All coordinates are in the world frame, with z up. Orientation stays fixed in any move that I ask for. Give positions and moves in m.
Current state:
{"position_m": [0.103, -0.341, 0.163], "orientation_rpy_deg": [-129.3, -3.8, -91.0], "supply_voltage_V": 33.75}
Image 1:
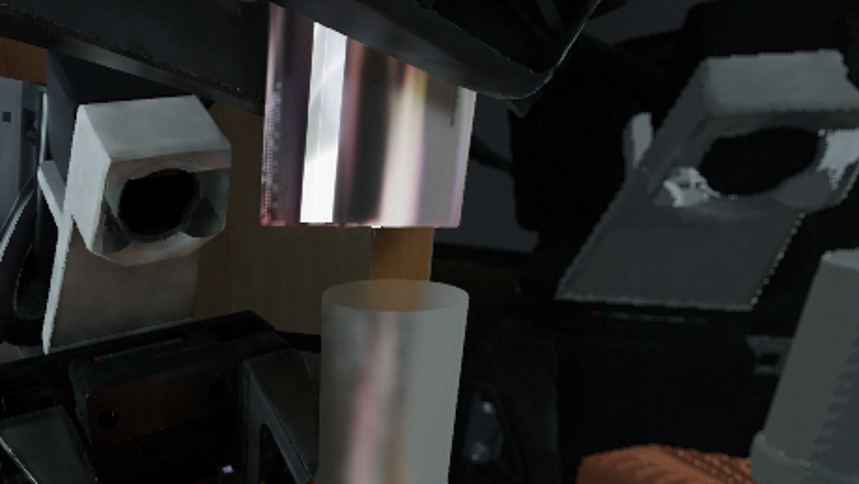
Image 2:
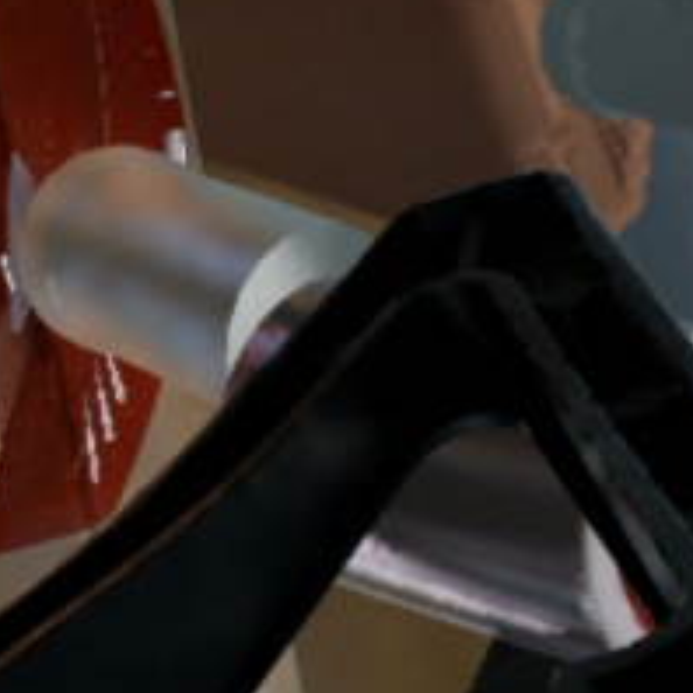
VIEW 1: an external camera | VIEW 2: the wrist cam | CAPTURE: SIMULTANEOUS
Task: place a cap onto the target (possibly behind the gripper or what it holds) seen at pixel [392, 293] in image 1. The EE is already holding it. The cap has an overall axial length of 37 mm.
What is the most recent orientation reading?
[-129.3, -3.8, -91.0]

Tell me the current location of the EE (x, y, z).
[0.103, -0.341, 0.163]

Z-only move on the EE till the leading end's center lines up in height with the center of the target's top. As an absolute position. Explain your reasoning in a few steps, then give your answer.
Now at [0.103, -0.341, 0.163]
Move by [0.000, 0.000, -0.009]
x: 0.103 + 0.000 = 0.103
y: -0.341 + 0.000 = -0.341
z: 0.163 - 0.009 = 0.154
=> [0.103, -0.341, 0.154]
